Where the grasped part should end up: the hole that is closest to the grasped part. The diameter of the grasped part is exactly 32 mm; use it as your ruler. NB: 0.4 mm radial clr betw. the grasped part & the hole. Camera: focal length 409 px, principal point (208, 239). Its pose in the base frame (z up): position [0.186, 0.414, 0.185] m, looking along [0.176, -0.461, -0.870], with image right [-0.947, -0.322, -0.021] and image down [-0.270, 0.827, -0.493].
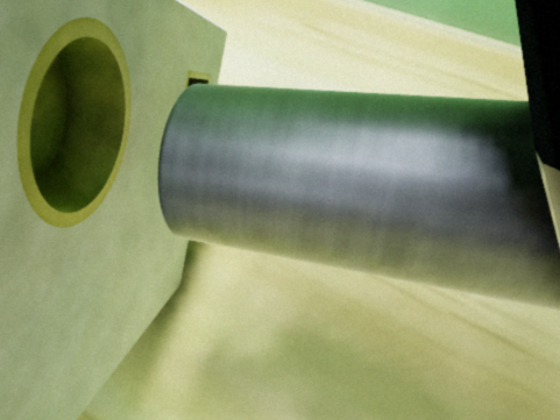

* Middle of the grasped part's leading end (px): (192, 163)
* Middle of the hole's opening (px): (86, 130)
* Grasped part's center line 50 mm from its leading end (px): (458, 197)
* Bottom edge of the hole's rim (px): (70, 212)
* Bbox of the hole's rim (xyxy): [29, 37, 125, 212]
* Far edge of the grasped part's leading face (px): (217, 168)
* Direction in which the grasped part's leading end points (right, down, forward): [-0.93, -0.18, 0.33]
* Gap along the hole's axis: 19 mm
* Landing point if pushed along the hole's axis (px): (111, 143)
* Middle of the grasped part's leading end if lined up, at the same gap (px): (177, 153)
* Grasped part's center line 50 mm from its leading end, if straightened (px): (438, 226)

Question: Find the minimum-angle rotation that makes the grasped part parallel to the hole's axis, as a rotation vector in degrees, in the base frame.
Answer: [0, -10, 0]

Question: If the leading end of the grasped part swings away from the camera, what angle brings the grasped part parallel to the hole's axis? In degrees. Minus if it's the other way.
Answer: -8

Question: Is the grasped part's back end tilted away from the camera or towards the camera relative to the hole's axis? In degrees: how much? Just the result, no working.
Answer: Towards, 8°

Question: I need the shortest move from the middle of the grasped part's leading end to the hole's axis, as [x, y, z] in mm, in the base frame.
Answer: [0.0, 6.2, 9.9]

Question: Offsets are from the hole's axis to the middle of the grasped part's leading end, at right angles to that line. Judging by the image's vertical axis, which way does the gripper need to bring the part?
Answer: Up

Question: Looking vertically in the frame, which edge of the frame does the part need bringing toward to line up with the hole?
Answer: The top edge

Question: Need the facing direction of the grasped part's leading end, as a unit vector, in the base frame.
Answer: [0.98, 0.00, -0.18]

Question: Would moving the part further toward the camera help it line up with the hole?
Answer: Yes

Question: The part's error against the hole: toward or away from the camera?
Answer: Away

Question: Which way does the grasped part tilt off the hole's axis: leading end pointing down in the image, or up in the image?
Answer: Down

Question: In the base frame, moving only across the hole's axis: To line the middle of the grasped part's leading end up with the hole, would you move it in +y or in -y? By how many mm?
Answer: +y, 6 mm
